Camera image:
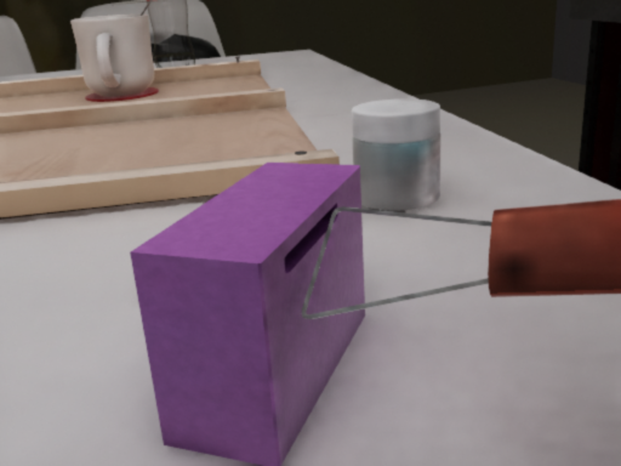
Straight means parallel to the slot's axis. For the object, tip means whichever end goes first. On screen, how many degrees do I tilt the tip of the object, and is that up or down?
7°, up

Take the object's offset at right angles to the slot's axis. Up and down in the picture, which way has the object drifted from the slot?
Down

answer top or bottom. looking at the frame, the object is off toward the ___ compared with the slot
bottom

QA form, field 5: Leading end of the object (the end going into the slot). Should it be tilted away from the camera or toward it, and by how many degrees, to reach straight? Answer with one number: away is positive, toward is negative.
-6°

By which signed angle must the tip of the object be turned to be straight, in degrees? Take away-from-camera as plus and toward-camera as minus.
-6°

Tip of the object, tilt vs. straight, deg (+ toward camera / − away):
-6°

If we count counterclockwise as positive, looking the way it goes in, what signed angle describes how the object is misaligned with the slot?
26°

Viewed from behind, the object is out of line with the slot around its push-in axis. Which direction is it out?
Counterclockwise

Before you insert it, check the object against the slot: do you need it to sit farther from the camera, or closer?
Farther

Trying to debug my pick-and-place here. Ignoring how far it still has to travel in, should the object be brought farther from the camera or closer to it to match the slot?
Farther

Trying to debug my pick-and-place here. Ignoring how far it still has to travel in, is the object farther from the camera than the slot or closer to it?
Closer
